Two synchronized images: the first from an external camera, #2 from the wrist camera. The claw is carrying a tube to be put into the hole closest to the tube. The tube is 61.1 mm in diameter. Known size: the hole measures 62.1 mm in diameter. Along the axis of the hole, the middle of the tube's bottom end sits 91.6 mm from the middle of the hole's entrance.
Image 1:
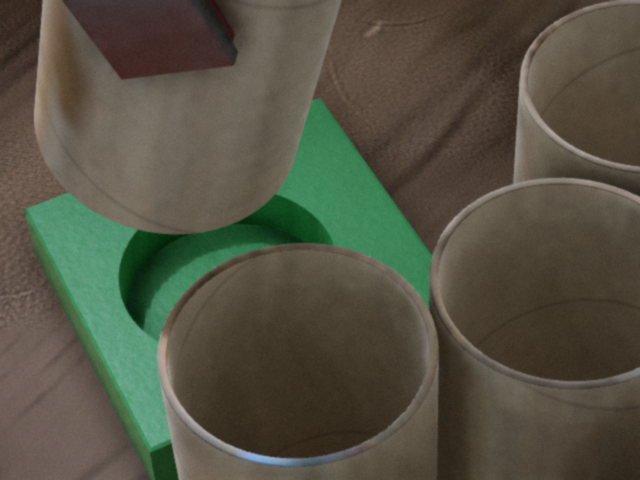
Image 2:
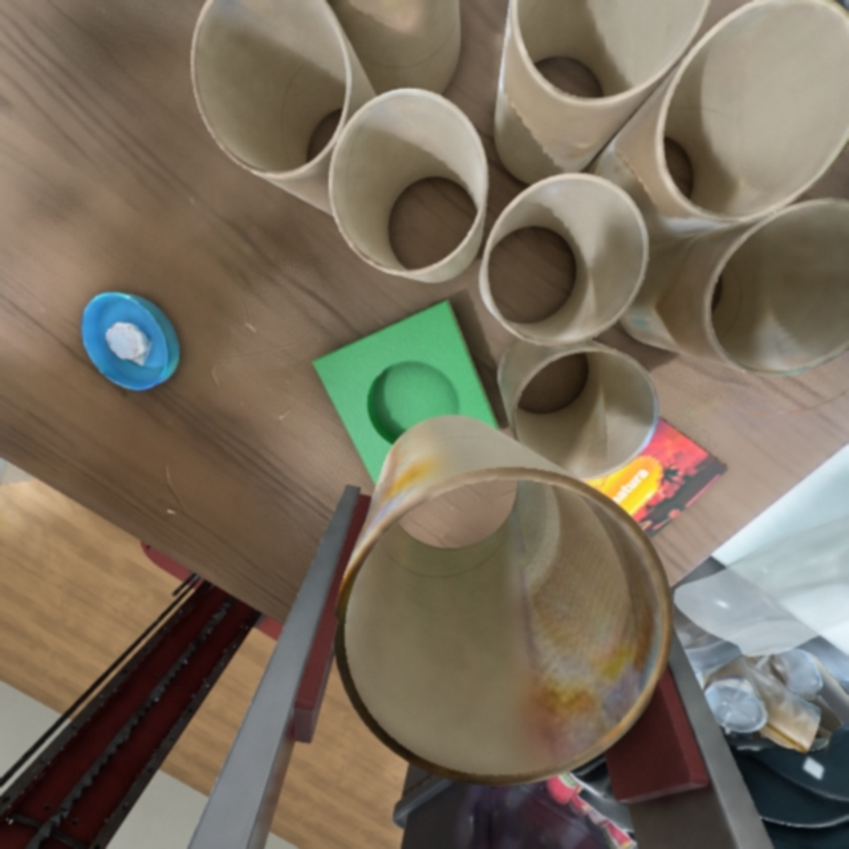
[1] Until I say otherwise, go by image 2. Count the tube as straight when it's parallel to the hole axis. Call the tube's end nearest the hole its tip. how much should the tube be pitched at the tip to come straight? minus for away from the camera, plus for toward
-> +14°
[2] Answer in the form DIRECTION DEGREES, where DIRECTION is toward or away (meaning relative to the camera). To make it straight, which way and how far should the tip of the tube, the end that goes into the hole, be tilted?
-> toward 14
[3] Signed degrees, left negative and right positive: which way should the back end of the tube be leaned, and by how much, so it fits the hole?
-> -5°
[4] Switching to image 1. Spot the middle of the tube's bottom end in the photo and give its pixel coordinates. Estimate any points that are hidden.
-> [167, 122]
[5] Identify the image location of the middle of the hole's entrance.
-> [228, 269]
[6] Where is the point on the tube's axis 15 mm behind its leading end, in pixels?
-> [174, 83]
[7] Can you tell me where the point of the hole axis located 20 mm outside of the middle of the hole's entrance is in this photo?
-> [222, 222]
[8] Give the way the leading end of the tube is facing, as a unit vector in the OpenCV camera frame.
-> [-0.18, 0.53, 0.83]
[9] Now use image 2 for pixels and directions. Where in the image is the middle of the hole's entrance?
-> [412, 407]
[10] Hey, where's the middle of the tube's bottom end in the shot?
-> [451, 485]
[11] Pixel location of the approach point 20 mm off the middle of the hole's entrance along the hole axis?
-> [407, 416]
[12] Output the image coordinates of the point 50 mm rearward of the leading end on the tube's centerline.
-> [468, 532]
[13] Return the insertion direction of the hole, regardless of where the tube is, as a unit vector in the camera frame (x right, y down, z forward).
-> [0.13, -0.32, 0.94]
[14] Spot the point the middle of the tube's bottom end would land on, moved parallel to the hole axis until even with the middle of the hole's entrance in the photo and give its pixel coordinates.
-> [459, 419]
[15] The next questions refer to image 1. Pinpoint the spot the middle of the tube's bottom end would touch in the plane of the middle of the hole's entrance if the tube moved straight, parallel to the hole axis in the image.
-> [203, 359]
